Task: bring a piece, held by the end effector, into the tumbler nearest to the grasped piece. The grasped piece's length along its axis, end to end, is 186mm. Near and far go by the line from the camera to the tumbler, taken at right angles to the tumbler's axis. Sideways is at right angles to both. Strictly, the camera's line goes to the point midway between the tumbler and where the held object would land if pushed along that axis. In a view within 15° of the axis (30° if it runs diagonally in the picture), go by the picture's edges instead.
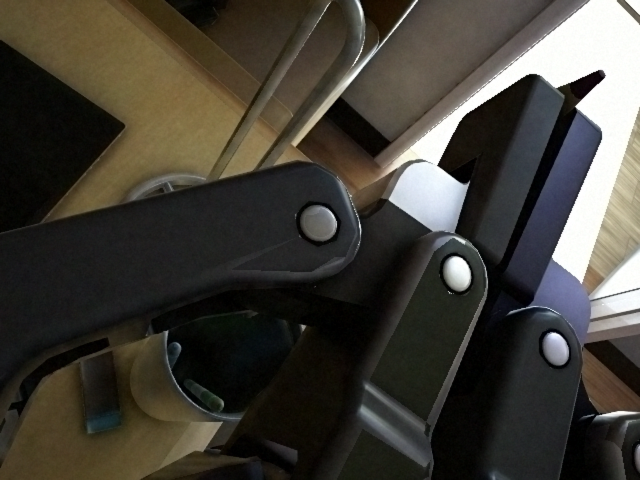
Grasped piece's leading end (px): (246, 311)
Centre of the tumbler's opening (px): (238, 343)
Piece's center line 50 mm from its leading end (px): (286, 285)
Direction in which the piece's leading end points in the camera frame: [-0.42, 0.32, 0.85]
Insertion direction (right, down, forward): [-0.42, 0.32, 0.85]
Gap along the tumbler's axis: 45.0 mm
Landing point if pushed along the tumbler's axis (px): (221, 328)

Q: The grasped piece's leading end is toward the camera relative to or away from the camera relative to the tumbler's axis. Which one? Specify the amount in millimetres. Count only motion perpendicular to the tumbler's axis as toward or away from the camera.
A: Toward, 4.4 mm

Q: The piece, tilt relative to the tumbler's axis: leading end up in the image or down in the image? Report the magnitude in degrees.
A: 0°

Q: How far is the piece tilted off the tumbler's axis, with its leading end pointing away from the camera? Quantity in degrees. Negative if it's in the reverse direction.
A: 0

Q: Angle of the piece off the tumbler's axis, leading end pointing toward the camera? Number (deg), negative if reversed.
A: 0
